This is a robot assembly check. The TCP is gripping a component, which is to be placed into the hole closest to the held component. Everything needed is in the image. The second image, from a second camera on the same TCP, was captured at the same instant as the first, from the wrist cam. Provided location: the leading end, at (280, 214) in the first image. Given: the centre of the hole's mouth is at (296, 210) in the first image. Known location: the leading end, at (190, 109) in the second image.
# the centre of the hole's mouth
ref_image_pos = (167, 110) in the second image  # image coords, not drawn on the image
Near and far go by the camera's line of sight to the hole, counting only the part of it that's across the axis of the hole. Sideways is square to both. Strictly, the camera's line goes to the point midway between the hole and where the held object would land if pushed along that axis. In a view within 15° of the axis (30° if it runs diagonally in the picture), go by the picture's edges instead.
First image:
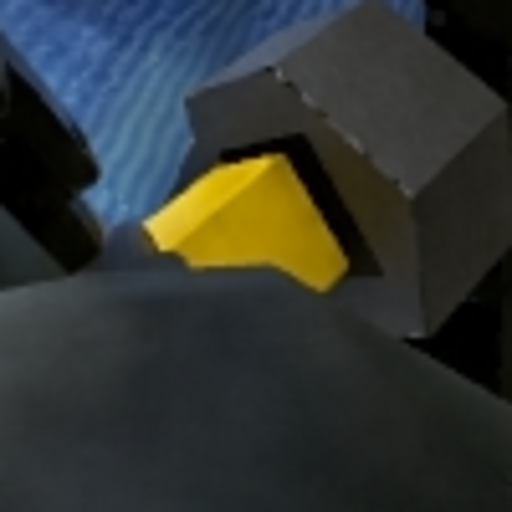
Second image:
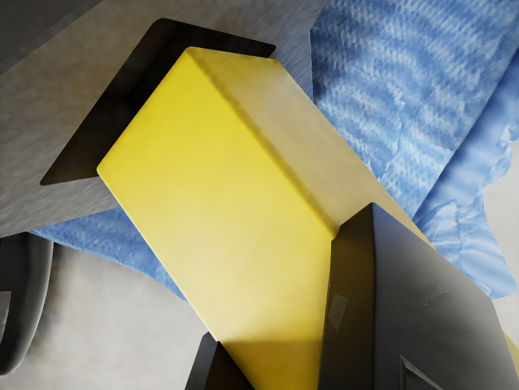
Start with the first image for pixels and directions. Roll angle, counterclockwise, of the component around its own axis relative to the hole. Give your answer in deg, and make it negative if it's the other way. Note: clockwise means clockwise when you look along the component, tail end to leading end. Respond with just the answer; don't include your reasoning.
+1
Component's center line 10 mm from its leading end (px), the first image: (248, 242)
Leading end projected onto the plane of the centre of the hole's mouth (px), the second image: (189, 109)
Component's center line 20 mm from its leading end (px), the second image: (260, 201)
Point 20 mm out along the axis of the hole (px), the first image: (228, 270)
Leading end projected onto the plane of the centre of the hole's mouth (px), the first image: (281, 213)
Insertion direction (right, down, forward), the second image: [-0.60, -0.78, 0.17]
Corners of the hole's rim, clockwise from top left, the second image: (157, 16), (278, 46), (173, 163), (36, 187)
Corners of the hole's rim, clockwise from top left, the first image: (216, 152), (303, 131), (387, 277), (290, 279)
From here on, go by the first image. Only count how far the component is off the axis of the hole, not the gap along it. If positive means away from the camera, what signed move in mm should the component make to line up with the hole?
-5 mm
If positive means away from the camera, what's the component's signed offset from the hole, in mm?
+5 mm
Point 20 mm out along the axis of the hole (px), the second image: (241, 209)
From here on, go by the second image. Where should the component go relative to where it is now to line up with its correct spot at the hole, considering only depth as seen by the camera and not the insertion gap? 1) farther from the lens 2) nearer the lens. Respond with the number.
2
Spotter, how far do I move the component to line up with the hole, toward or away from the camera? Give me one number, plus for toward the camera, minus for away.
+5 mm
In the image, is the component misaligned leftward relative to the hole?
No
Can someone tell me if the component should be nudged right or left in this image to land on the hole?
It should be nudged left.
